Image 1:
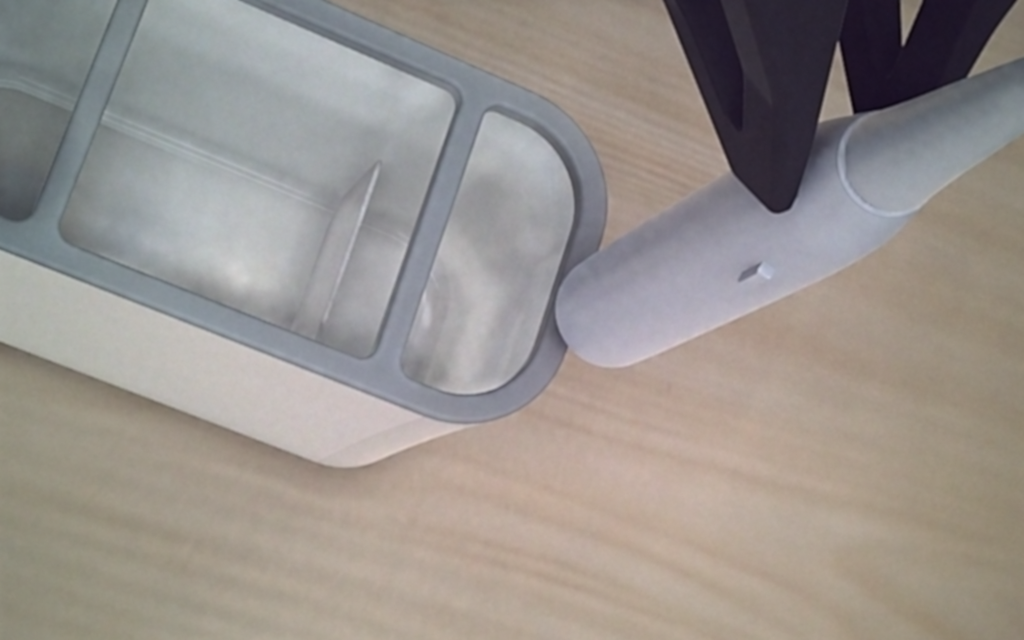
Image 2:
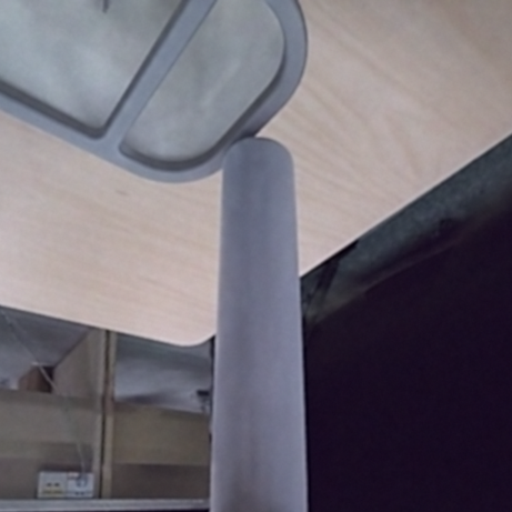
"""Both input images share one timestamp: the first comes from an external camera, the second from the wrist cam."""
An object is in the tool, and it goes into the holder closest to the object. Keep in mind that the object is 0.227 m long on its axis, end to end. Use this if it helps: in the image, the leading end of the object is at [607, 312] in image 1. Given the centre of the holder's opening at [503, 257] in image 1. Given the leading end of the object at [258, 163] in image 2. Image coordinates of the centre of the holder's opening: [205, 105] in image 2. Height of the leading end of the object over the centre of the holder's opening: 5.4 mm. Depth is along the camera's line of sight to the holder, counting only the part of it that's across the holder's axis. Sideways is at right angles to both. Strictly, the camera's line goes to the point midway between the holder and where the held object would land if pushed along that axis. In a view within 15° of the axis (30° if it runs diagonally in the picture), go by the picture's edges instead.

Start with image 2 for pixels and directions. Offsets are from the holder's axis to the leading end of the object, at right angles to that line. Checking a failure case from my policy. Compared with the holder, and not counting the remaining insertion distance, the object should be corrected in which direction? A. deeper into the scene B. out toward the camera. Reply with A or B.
B
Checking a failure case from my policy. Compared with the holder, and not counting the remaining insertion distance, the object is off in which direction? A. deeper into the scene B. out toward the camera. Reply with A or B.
A
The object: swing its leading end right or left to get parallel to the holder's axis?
Left
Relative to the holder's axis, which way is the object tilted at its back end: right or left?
Left
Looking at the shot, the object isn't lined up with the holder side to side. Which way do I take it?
Left
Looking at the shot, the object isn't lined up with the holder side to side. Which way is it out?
Right
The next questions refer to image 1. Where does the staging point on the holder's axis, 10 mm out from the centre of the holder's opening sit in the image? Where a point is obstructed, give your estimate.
[518, 248]
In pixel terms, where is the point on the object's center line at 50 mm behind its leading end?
[683, 273]
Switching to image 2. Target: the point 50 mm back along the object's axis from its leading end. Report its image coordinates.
[258, 289]
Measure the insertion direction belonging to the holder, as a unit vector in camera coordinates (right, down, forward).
[-0.09, -0.92, 0.38]
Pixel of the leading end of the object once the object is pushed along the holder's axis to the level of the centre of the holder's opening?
[257, 152]
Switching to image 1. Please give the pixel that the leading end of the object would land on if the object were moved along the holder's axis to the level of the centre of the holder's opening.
[598, 317]
